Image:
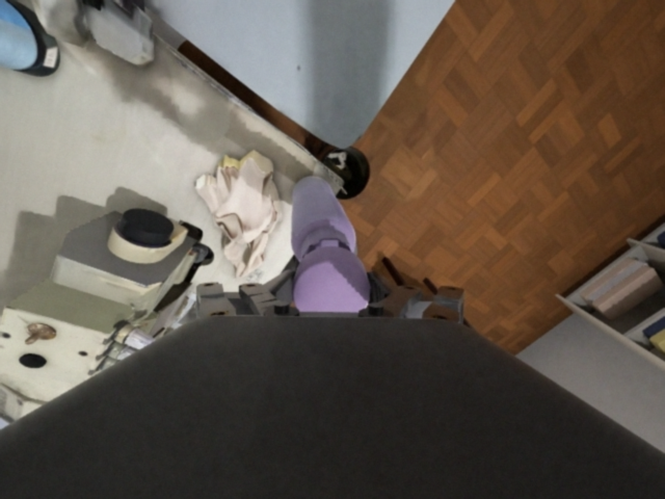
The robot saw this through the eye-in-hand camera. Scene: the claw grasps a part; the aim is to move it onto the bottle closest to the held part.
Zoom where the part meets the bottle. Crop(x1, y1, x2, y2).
crop(260, 210, 400, 350)
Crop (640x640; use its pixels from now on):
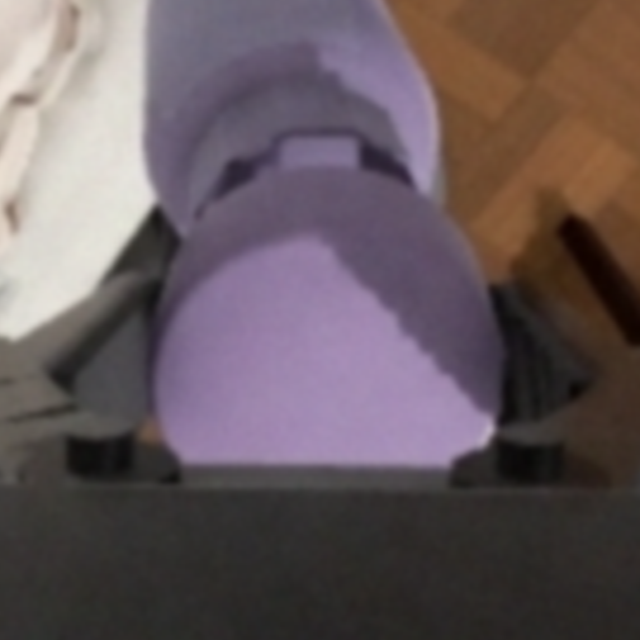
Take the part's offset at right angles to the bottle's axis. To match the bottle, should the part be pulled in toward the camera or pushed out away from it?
Pushed out
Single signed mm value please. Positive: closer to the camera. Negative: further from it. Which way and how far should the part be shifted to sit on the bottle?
-2.8
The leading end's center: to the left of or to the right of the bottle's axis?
Left
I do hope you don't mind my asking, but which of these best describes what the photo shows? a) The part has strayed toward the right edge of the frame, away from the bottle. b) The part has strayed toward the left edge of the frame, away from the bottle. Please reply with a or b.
b
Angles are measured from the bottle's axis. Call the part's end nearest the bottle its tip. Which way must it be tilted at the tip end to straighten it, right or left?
left
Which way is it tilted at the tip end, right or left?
right
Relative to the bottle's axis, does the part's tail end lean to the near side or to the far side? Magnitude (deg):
8 degrees to the near side
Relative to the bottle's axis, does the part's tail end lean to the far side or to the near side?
Near side
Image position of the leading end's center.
[325, 310]
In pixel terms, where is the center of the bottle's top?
[316, 239]
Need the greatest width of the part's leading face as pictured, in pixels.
318
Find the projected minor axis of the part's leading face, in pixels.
280
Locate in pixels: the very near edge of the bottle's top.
[289, 130]
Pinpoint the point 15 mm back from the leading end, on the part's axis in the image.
[325, 355]
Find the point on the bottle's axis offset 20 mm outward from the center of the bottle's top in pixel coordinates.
[330, 295]
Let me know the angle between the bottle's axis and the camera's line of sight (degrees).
32
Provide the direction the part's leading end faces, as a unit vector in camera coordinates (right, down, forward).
[-0.01, -0.37, 0.93]
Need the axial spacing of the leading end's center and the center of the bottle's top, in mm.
28.0
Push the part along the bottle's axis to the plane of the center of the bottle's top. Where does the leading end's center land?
[306, 229]
